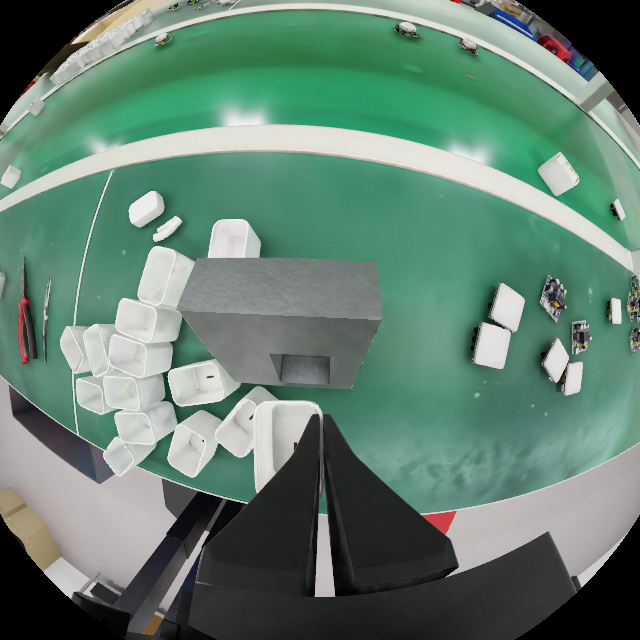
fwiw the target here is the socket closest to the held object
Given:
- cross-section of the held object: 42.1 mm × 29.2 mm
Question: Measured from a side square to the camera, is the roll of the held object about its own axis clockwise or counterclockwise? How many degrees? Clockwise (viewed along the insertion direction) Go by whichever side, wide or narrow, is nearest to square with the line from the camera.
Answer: 5° counterclockwise
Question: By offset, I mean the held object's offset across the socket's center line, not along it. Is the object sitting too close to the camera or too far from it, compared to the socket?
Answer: Too close
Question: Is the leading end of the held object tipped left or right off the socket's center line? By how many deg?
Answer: 5° left
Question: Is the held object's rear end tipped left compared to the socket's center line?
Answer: No
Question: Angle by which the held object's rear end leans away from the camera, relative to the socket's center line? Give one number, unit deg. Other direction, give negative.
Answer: 14
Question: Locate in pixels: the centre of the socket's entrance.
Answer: (303, 371)
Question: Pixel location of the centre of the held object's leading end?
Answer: (291, 400)
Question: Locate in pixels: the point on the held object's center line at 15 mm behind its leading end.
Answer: (292, 430)
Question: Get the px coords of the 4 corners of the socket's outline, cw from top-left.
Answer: (269, 353), (334, 356), (329, 384), (280, 382)
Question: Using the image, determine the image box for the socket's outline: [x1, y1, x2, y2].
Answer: [269, 353, 334, 384]
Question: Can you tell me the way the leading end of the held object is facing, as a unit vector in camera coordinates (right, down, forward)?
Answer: [-0.02, -0.95, 0.30]
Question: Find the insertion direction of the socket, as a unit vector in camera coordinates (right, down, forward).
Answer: [0.04, -0.85, 0.53]
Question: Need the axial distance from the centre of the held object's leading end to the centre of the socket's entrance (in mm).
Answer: 18.3
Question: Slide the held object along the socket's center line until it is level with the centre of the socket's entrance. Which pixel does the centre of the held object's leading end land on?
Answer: (294, 366)
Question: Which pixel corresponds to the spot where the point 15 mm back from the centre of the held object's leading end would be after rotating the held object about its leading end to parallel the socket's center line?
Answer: (289, 430)
